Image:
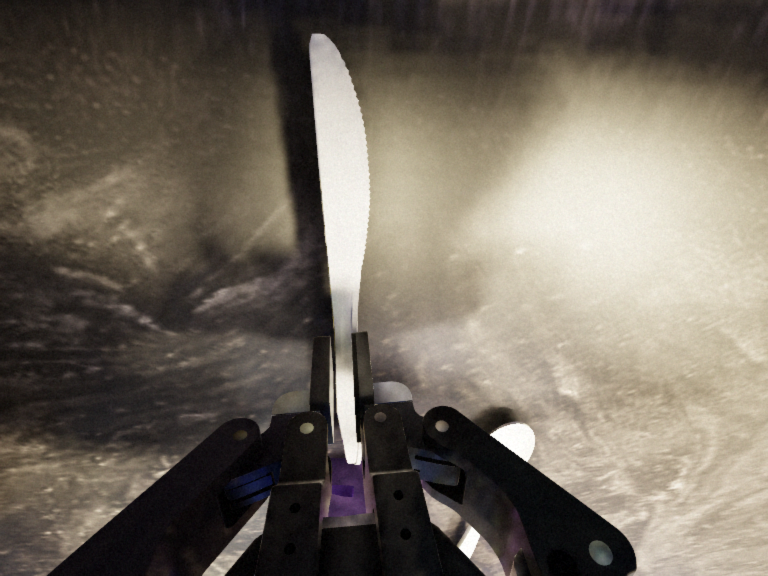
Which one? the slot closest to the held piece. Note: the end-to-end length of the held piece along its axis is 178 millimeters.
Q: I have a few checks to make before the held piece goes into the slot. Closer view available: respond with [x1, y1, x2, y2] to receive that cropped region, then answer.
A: [270, 400, 410, 540]
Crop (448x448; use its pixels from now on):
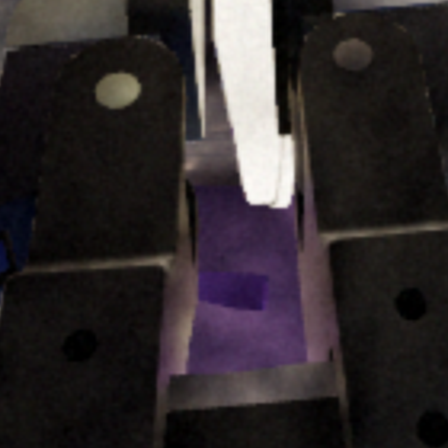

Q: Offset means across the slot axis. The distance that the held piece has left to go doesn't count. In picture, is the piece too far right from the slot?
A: Yes

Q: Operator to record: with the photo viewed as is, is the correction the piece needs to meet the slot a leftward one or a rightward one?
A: Leftward

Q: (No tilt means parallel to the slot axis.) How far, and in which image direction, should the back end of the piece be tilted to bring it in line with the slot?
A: 8° to the right

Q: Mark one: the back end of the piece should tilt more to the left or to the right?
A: right

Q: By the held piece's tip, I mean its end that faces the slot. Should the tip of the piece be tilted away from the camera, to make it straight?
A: No

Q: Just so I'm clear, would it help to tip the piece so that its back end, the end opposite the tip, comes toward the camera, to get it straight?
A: No

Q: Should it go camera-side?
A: Yes.

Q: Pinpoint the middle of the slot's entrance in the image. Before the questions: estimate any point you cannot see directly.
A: (226, 291)

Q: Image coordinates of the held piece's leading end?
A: (268, 199)

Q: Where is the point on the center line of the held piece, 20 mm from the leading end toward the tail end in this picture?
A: (264, 107)

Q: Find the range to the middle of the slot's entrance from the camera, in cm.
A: 23.0 cm

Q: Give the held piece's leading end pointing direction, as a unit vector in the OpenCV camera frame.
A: [-0.01, 0.88, 0.48]

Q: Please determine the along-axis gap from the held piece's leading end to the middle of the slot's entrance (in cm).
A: 1.93

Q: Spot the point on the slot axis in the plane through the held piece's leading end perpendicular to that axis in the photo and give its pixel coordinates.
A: (239, 207)

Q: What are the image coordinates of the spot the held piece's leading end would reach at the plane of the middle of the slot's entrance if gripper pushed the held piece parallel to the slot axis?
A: (254, 282)
